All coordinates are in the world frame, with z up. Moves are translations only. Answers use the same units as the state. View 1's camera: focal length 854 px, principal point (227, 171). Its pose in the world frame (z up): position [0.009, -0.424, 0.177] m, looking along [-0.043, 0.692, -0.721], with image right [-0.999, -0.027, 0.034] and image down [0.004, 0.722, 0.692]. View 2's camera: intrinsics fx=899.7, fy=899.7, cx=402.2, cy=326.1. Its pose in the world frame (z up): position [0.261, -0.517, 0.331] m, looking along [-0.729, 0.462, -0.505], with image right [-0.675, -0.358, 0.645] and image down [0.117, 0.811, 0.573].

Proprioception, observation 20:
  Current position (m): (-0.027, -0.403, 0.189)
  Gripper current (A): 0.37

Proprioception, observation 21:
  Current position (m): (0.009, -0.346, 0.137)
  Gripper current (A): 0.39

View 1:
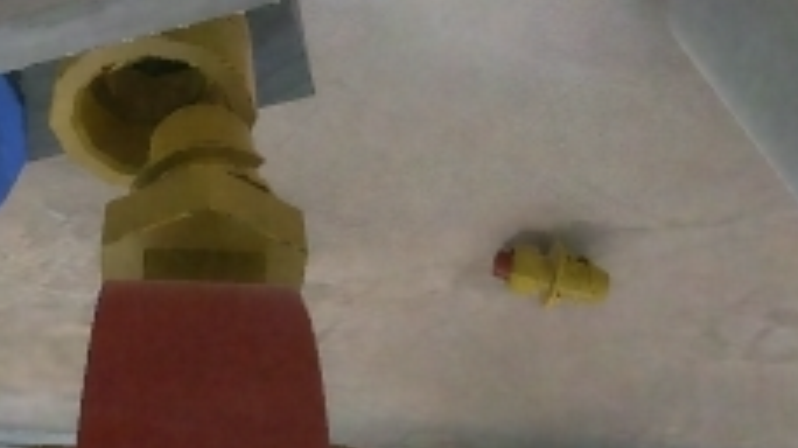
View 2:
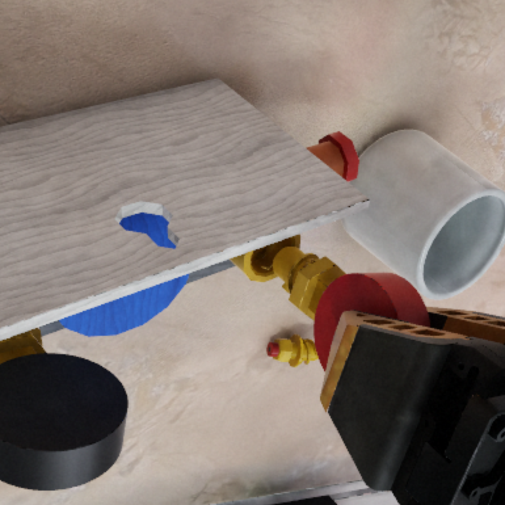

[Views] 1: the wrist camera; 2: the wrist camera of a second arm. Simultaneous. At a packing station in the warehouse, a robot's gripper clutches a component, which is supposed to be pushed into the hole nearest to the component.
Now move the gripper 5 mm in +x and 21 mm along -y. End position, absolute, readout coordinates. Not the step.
(0.014, -0.367, 0.137)
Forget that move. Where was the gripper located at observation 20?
(-0.027, -0.403, 0.189)
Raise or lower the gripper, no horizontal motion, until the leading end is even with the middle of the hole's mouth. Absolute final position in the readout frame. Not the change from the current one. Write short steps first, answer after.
Now at (0.009, -0.346, 0.137)
Move by (0.000, 0.000, -0.001)
x: 0.009 + 0.000 = 0.009
y: -0.346 + 0.000 = -0.346
z: 0.137 - 0.001 = 0.136
Answer: (0.009, -0.346, 0.136)
